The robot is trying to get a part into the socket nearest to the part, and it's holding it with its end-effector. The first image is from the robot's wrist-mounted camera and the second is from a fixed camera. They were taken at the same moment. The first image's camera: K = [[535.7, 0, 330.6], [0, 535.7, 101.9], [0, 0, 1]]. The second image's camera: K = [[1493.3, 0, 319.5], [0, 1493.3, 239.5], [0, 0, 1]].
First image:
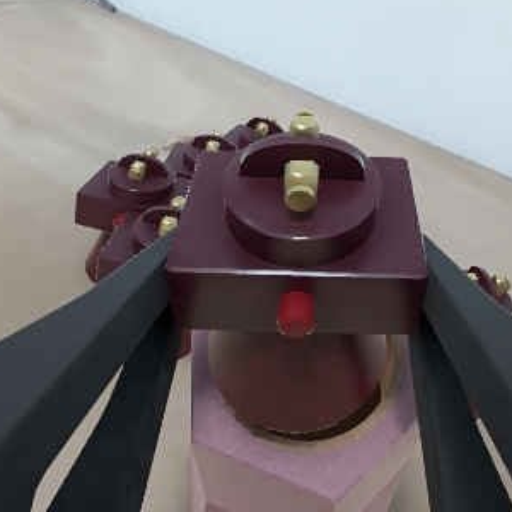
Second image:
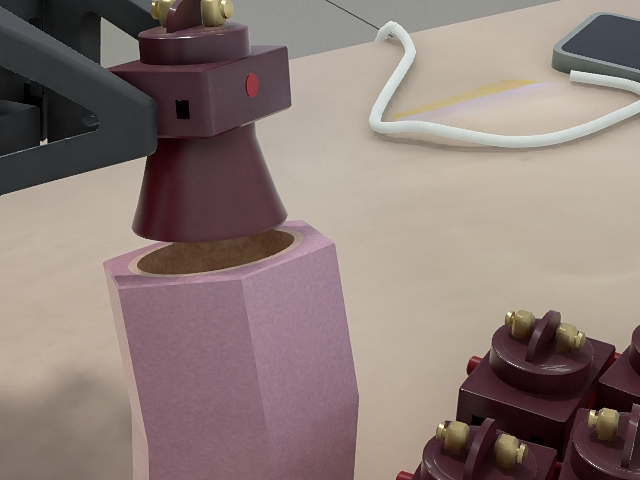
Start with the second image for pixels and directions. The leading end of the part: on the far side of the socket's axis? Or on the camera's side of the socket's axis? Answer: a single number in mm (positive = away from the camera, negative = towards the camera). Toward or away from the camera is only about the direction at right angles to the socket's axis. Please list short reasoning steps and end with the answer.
The second image: leading end at [210, 222], socket at [215, 251]
The first image: leading end at [298, 339], socket at [309, 345]
Let g be the gap along the axis, d the offset away from the second image's camera, and s the offset to the right in the second image
s ≈ -0.2 mm
In the second image it looks 8.3 mm out along the axis: 0.97 g + 0.22 d = 8.3
In the first image it looks -2.9 mm across the axis (right is positive): -0.81 d - 0.59 s = -2.9
Solving: g = 7.7 mm, d = 3.7 mm
Answer: 3.7

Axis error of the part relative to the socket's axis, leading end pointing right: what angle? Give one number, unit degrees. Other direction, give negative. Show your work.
Leading end at [210, 222]
50 mm back along its center line: [194, 45]
If it were straight, that would be at [179, 47]
The difference has a component of 15.6 px right
At about 3.65 px/mm, that's 15.6 / 3.65 = 4.3 mm
Its rear end leans asin(4.3 / 50) = 5° that way, so its leading end points left
Answer: -5

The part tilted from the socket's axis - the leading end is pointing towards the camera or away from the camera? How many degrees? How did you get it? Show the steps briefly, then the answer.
If it were straight, the part would be seen about 78° from end-on
It's seen about 77° from end-on
Its rear end leans 78 - 77 = 1° towards the camera, so its leading end points away from the camera
Answer: 1° away
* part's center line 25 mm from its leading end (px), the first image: [299, 275]
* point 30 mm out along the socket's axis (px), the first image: [315, 282]
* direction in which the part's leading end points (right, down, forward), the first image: [-0.05, 0.82, 0.57]
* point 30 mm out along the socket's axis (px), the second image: [197, 147]
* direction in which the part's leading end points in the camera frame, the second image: [0.07, 0.97, 0.25]
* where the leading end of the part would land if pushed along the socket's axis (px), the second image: [214, 248]
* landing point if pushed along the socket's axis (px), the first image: [297, 353]
